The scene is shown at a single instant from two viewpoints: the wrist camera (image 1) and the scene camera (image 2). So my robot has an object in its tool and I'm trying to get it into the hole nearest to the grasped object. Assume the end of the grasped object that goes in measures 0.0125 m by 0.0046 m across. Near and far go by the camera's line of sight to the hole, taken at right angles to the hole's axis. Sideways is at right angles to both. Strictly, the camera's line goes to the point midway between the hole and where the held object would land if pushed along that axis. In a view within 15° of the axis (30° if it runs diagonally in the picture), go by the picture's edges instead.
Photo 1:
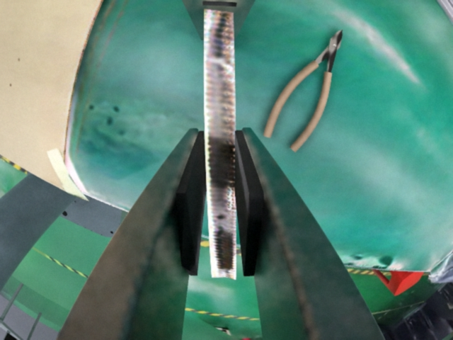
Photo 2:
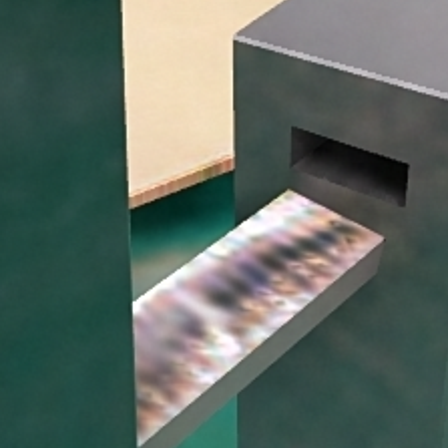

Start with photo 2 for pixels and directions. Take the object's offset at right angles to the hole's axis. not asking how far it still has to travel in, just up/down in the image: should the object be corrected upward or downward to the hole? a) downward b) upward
b
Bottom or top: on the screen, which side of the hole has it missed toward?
bottom
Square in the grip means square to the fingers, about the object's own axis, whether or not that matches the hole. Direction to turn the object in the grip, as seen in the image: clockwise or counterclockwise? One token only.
counterclockwise
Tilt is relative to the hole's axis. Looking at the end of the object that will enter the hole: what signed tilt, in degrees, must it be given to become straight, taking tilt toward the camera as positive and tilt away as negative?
7°
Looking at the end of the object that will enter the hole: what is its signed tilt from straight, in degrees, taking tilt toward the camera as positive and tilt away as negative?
-7°
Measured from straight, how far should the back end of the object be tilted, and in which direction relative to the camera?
7°, away from the camera
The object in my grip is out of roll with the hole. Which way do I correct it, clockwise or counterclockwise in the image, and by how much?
Counterclockwise, by 5°.
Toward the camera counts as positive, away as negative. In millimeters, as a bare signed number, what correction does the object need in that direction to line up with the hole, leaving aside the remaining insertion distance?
6.2
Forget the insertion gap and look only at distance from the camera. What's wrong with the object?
Too far from the camera.
